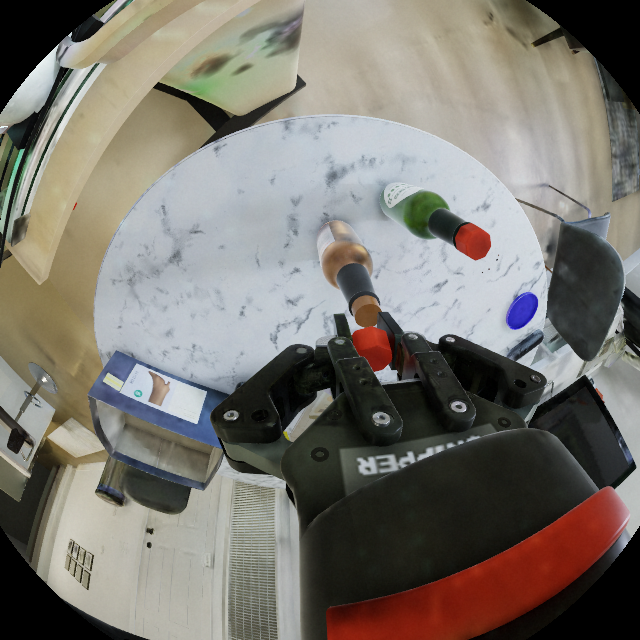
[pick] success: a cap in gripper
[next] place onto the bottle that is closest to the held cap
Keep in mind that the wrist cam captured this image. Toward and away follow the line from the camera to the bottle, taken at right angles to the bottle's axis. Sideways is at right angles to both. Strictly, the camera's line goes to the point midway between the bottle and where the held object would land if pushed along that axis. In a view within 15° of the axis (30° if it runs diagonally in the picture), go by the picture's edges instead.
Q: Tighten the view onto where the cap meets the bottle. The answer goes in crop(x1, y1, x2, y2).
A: crop(280, 270, 410, 400)
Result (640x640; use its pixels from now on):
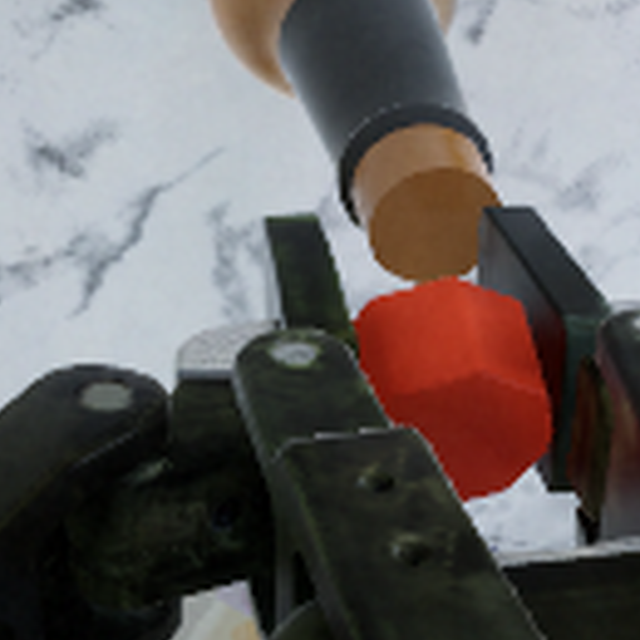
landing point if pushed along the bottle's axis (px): (375, 191)
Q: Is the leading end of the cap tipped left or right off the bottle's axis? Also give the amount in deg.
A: 3° right
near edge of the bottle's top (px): (417, 171)
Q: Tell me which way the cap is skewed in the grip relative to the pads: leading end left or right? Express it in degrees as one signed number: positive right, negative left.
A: 0
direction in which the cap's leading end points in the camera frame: [-0.06, -0.65, 0.75]
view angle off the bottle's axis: 36°
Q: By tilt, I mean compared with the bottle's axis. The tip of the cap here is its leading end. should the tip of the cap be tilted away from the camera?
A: yes
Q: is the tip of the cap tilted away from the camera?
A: no
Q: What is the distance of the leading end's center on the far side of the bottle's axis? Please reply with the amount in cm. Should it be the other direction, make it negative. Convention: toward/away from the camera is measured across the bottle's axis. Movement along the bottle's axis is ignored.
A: -0.96
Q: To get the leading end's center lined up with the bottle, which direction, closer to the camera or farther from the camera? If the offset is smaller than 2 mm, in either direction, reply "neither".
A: farther
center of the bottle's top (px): (436, 227)
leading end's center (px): (430, 354)
